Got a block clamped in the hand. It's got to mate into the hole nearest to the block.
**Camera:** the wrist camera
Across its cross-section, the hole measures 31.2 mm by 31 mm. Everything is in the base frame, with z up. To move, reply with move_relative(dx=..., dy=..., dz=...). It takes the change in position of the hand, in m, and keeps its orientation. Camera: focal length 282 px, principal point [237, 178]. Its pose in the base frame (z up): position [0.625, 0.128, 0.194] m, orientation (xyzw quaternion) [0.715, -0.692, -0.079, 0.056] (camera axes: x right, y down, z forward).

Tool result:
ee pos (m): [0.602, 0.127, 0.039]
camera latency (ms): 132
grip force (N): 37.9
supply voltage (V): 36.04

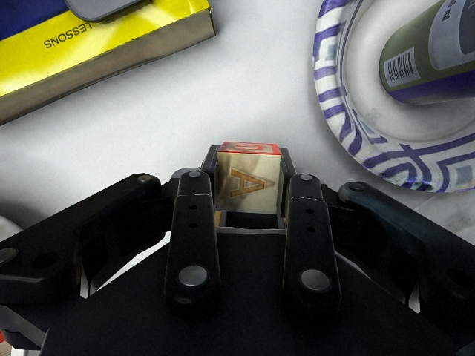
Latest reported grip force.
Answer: 37.9 N
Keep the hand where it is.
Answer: move_relative(dx=0.000, dy=0.000, dz=0.000)
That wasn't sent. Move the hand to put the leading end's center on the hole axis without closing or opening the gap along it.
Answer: move_relative(dx=-0.001, dy=-0.004, dz=0.002)
